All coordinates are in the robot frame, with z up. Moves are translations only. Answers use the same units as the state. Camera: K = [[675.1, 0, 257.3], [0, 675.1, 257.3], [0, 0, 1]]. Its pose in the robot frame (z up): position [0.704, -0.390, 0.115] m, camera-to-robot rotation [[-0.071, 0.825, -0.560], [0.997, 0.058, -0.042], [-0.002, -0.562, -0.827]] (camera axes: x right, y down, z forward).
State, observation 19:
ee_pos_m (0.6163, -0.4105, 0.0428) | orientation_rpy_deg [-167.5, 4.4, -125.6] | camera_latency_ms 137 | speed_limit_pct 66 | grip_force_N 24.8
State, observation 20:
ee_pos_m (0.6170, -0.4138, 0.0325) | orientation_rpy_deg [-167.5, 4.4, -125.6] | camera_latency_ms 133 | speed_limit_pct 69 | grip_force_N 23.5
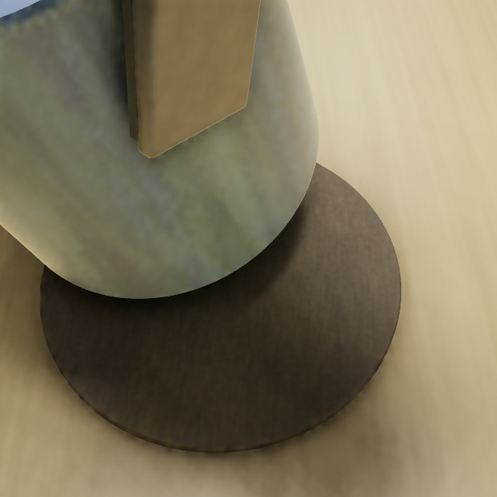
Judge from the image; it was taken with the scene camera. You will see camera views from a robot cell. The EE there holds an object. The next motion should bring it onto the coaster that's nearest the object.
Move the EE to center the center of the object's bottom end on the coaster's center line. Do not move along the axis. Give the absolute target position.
(0.6443, -0.3948, 0.0325)

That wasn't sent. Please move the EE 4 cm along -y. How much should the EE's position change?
(0.0000, -0.0400, 0.0000)

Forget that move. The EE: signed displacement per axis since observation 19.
(0.0007, -0.0033, -0.0103)
